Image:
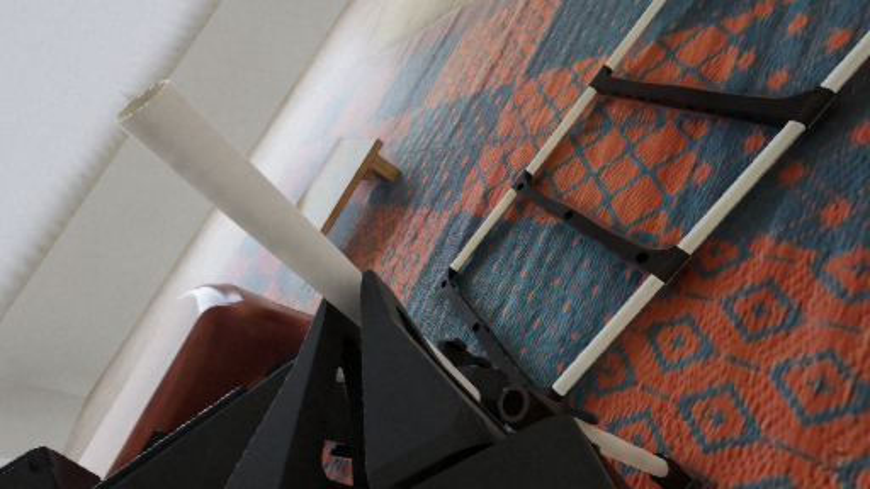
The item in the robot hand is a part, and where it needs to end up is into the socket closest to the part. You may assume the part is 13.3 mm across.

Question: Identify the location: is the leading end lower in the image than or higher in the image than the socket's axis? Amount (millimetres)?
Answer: 7.0 mm lower
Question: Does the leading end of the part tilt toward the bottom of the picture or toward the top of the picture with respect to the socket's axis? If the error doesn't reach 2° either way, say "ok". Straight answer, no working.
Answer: Down
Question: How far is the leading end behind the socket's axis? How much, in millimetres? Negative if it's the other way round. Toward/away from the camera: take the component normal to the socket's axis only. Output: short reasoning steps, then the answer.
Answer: Leading end at [467, 399], socket at [513, 403]
Gap along the axis ≈ 26.1 mm
Pushed straight in, it lands at [499, 412]
Its miss has a component of 9.7 px away from the viewer
Scale that way ≈ 1.54 px/mm
Offset = 9.7 / 1.54 = 6.3 mm
Answer: 6.3
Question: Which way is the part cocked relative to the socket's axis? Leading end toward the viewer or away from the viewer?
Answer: Away
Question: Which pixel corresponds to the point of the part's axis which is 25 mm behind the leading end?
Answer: [447, 380]
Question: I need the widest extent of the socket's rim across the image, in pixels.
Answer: 27
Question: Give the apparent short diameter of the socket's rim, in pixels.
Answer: 21
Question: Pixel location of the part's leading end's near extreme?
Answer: [478, 404]
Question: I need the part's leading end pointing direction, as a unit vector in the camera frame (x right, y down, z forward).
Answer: [0.42, 0.60, 0.68]
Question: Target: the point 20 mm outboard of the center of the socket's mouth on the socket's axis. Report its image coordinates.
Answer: [488, 392]
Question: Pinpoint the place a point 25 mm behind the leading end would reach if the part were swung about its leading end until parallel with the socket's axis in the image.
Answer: [431, 384]
